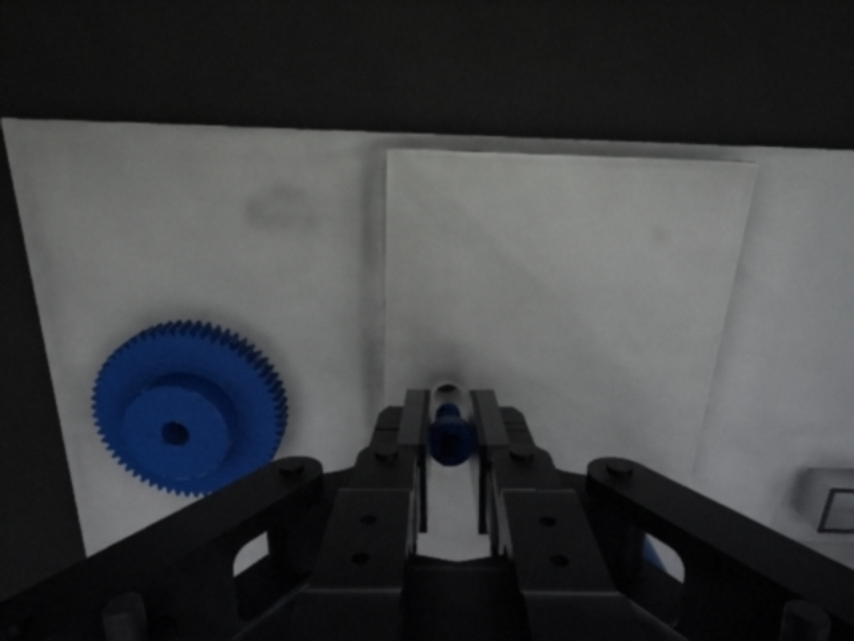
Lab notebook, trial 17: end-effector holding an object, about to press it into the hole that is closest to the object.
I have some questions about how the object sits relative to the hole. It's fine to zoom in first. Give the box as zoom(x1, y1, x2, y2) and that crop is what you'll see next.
zoom(390, 360, 530, 500)
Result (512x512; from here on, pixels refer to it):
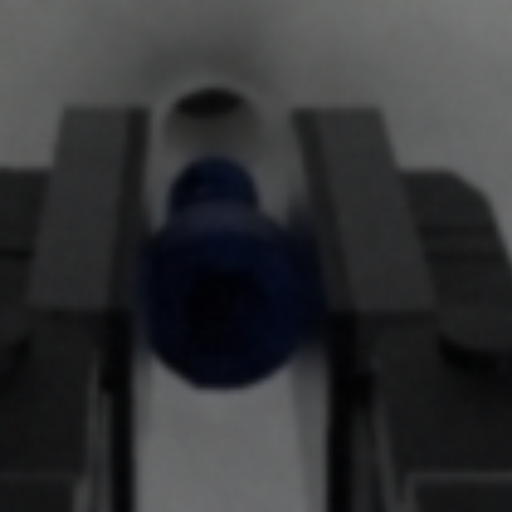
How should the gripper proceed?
Swing the object's rear end 11° farther from the camera, pivoting on its leading end. Shift the object 4 mm closer to the camera. Then guide it straight in.
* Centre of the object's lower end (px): (213, 201)
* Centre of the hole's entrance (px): (212, 138)
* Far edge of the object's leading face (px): (217, 245)
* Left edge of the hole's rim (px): (160, 144)
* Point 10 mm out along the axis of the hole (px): (218, 194)
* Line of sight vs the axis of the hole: 27°
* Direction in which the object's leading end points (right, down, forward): [0.01, -0.14, 0.99]
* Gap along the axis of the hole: 4 mm
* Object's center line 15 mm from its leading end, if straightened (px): (222, 294)
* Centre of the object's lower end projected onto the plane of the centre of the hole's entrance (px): (210, 177)
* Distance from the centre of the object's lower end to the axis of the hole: 4 mm
